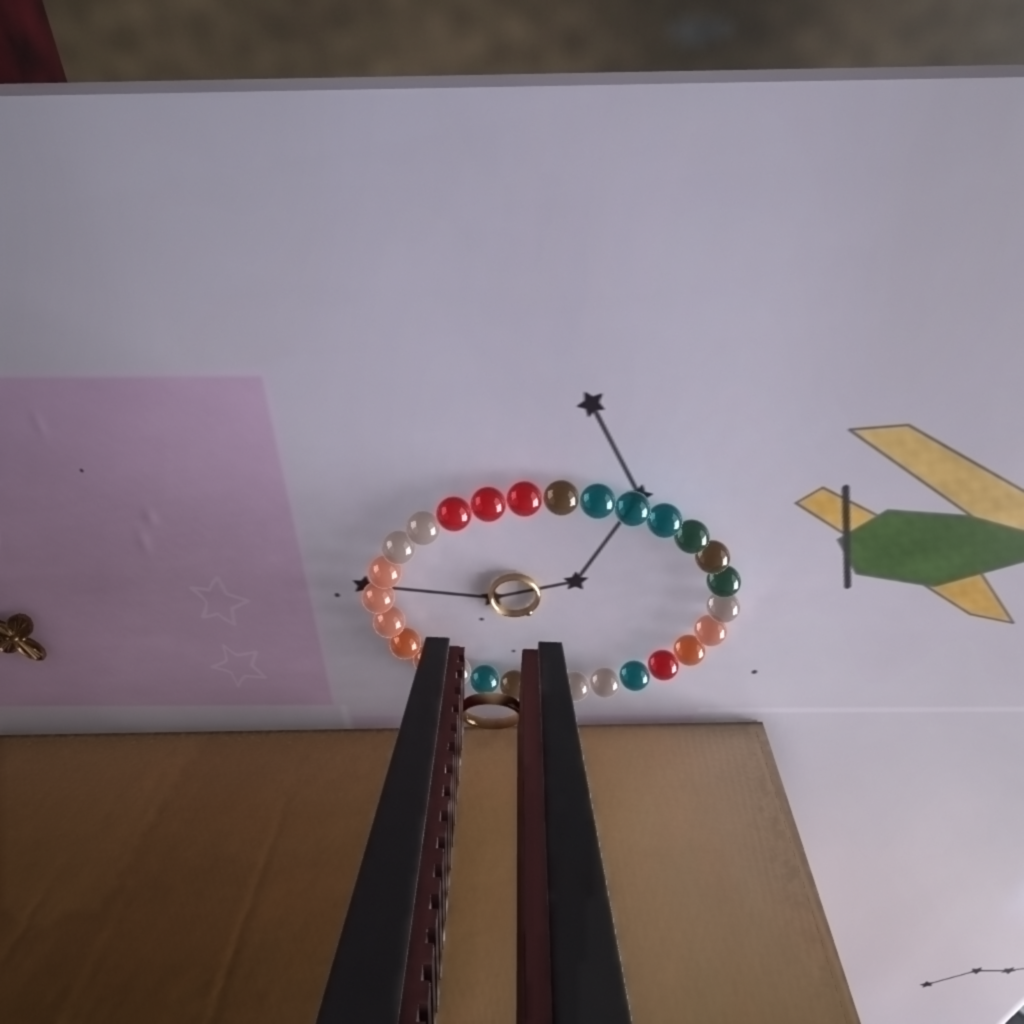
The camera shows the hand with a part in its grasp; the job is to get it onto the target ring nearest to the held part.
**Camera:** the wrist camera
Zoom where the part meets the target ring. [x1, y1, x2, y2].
[340, 550, 610, 820]
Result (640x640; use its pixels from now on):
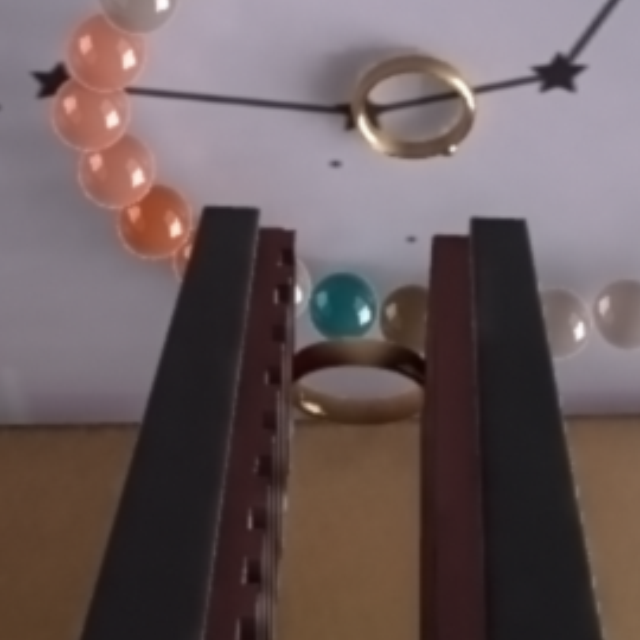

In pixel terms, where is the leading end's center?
(354, 369)

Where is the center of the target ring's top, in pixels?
(416, 118)

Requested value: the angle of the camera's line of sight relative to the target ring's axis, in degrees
40

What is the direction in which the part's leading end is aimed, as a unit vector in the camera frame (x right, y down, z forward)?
[0.02, -0.75, 0.66]

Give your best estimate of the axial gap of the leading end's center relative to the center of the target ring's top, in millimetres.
32.5

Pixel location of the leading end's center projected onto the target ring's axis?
(418, 371)

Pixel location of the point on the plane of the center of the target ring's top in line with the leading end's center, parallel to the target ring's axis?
(363, 116)

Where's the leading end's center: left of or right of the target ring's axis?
left

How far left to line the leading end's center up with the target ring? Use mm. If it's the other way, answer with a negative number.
-5.4

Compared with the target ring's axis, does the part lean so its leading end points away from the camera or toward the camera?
toward

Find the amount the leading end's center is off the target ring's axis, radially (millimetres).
5.4
